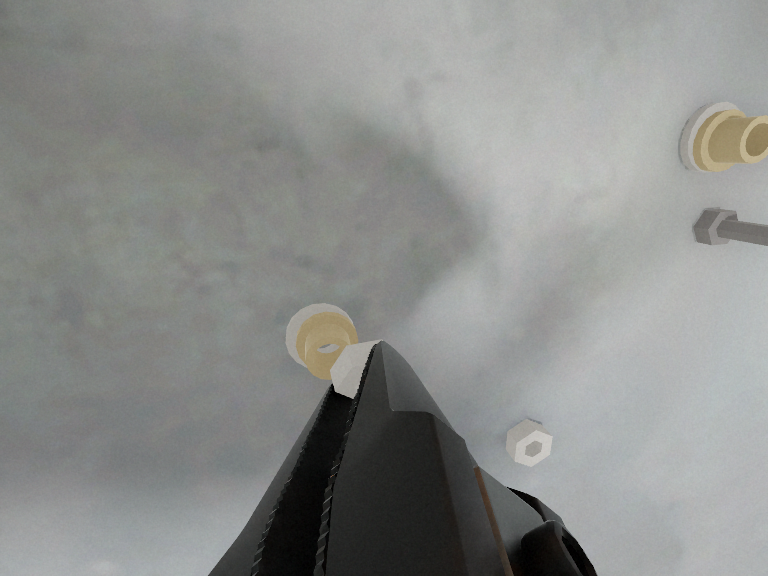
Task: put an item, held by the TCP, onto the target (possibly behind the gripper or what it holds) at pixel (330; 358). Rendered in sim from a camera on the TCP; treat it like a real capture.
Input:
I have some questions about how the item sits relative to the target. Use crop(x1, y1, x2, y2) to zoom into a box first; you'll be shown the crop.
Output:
crop(270, 270, 430, 430)
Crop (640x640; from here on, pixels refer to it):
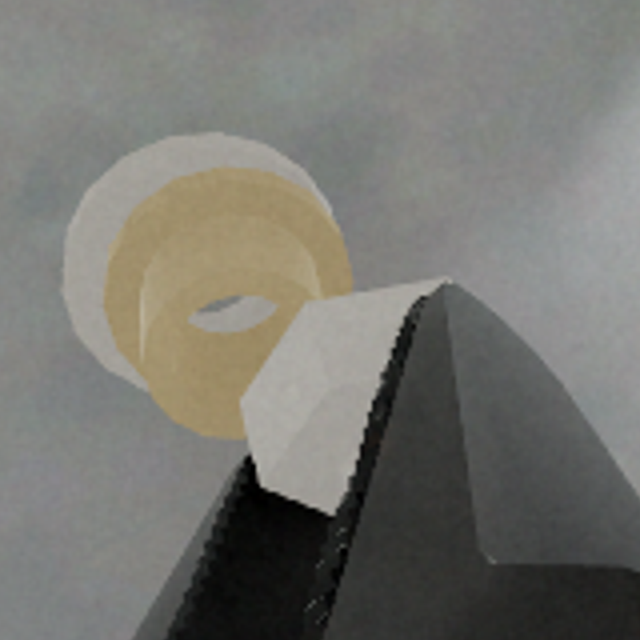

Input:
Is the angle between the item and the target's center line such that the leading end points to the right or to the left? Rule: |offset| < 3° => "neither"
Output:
neither

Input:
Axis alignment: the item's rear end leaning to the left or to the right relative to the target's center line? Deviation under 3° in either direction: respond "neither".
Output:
neither

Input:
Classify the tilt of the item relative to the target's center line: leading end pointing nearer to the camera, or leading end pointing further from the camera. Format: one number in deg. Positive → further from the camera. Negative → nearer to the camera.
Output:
-19

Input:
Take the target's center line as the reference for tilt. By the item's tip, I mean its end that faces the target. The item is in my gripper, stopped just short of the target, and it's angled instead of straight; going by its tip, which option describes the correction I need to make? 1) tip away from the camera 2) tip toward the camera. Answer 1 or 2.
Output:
1

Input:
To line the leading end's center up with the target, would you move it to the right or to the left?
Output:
Left

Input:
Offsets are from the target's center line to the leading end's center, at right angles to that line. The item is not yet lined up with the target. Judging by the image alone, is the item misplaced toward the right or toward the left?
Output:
Toward the right

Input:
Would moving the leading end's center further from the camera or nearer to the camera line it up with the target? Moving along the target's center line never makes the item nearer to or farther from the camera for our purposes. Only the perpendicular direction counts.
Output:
Further

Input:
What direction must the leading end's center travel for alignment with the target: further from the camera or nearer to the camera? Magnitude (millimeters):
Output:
2.0 mm further

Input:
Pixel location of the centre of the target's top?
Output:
(240, 355)

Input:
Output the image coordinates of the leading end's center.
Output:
(377, 374)

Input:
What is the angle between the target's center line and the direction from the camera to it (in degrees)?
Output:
29

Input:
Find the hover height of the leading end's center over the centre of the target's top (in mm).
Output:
8.5

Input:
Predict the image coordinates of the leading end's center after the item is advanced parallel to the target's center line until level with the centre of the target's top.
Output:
(351, 292)

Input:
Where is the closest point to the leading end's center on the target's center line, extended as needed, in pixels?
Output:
(253, 444)

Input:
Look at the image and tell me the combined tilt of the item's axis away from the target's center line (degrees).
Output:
19
